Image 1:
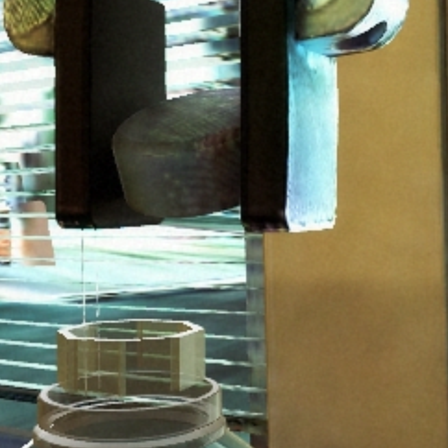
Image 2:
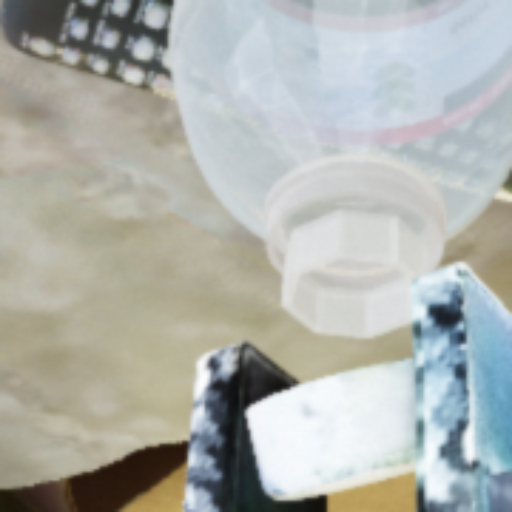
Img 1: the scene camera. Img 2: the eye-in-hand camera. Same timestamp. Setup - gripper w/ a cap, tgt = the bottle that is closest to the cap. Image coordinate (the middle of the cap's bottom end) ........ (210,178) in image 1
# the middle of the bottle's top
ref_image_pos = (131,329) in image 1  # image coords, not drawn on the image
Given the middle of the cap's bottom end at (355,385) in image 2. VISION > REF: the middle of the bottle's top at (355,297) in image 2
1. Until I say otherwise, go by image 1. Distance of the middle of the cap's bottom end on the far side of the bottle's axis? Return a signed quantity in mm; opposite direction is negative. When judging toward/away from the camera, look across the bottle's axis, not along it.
6.0
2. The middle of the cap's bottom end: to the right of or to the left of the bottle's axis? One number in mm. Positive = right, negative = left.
12.0
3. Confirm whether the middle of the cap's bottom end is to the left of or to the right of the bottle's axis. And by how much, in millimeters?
Right, 12.0 mm
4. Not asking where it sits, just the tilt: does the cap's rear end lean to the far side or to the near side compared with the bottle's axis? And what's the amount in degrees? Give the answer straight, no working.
Near side, 24°
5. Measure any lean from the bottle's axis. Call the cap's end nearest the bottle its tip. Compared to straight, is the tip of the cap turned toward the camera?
No
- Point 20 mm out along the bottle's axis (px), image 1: (130,194)
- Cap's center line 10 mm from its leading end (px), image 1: (195,119)
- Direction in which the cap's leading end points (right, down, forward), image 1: [0.18, 0.89, 0.42]
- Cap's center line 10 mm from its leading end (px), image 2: (374,467)
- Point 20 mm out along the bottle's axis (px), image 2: (352,422)
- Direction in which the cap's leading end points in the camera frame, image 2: [-0.25, -0.92, 0.31]
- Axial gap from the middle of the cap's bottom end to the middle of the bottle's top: 22.5 mm
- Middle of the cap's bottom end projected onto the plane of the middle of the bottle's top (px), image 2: (358,239)
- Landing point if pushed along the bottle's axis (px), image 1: (210,321)
